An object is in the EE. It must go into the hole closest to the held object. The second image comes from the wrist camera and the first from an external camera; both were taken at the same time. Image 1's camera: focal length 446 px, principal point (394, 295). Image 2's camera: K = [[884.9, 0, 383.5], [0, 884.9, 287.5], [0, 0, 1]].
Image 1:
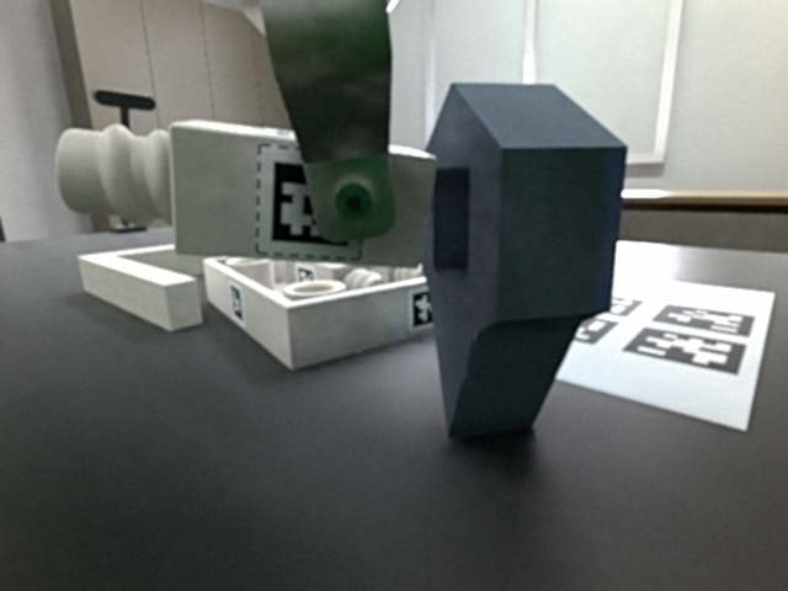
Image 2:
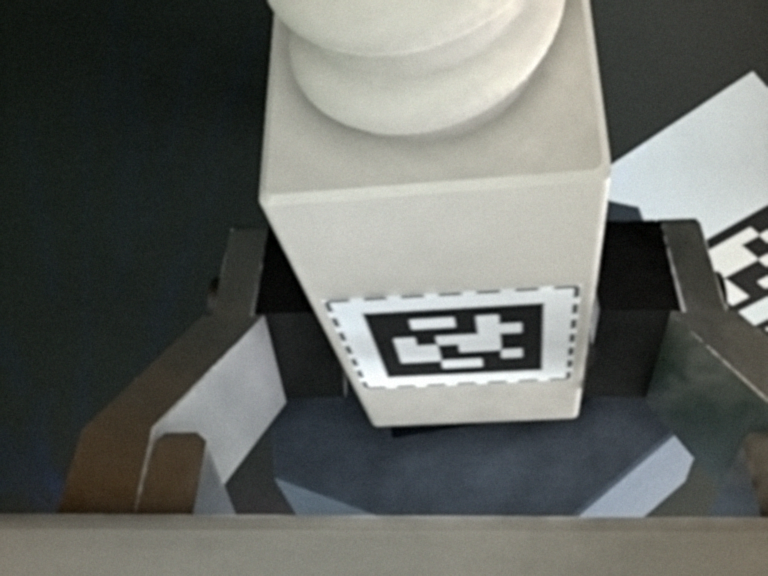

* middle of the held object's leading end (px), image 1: (414, 205)
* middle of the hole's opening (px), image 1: (448, 225)
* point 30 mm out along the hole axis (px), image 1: (350, 229)
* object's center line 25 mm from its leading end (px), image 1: (329, 197)
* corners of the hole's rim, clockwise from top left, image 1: (432, 168), (470, 164), (468, 292), (433, 269)
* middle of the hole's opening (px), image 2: (468, 331)
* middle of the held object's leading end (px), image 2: (469, 329)
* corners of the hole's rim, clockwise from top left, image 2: (358, 268), (546, 234), (595, 403), (381, 440)
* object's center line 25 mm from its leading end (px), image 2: (457, 250)
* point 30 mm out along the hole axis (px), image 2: (456, 219)
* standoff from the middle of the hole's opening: 11 mm
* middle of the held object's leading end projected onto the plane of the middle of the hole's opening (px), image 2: (473, 363)
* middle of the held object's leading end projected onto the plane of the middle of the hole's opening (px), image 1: (449, 204)

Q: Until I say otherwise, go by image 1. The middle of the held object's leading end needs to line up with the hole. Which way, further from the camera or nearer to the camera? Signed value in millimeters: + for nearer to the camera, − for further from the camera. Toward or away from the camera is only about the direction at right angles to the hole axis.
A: -1

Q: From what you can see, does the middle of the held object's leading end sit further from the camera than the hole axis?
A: no

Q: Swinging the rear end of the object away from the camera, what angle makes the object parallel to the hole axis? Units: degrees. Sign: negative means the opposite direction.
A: 2

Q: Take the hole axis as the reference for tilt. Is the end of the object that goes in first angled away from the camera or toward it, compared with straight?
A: away

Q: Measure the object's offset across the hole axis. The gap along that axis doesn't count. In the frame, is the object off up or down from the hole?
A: up

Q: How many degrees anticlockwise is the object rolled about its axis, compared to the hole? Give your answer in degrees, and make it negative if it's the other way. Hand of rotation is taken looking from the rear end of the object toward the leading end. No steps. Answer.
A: -8

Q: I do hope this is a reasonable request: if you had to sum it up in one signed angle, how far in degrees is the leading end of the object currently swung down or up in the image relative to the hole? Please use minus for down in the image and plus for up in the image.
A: -7°

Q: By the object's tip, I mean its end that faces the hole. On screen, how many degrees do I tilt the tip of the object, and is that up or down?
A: 7°, up

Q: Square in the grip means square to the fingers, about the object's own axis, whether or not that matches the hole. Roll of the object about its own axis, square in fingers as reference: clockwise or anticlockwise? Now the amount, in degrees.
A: 1 deg anticlockwise

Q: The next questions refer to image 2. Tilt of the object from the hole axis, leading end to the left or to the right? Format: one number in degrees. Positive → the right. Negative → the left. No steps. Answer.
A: 1
